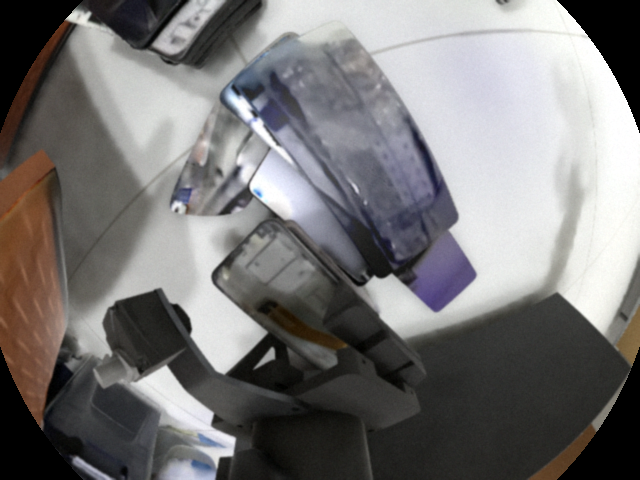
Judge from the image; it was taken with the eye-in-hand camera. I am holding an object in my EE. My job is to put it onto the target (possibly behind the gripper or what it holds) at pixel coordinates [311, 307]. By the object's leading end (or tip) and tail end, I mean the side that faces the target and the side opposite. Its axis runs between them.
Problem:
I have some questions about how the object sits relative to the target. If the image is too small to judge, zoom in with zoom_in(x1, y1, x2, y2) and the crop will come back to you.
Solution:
zoom_in(140, 120, 440, 420)
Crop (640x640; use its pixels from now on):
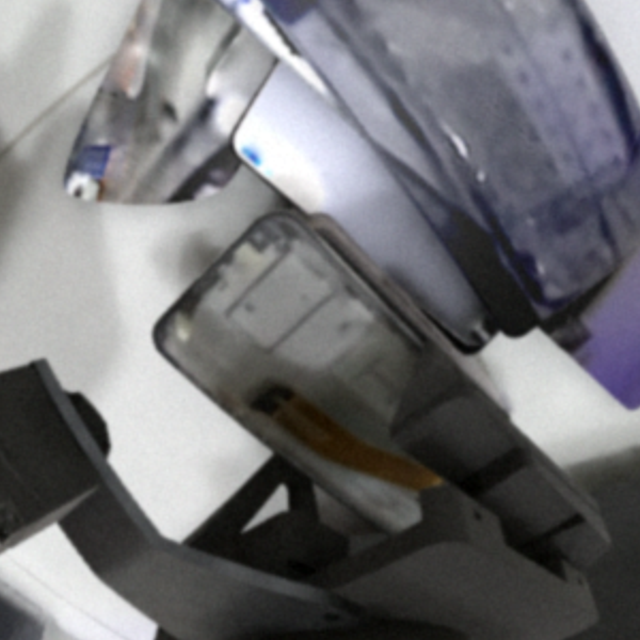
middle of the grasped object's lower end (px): (366, 418)
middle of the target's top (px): (366, 400)
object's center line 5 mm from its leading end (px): (365, 426)
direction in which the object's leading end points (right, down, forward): [0.02, -0.34, 0.94]
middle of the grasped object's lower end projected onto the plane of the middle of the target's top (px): (365, 392)

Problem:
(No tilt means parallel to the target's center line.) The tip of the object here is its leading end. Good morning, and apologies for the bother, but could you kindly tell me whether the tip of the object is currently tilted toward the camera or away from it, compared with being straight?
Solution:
Away

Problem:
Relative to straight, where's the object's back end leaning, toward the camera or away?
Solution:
It's leaning toward the camera.

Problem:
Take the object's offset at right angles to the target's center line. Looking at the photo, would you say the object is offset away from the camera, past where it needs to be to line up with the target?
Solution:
No

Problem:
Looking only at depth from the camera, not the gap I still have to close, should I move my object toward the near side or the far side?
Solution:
Toward the far side.

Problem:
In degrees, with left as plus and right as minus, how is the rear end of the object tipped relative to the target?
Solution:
+4°
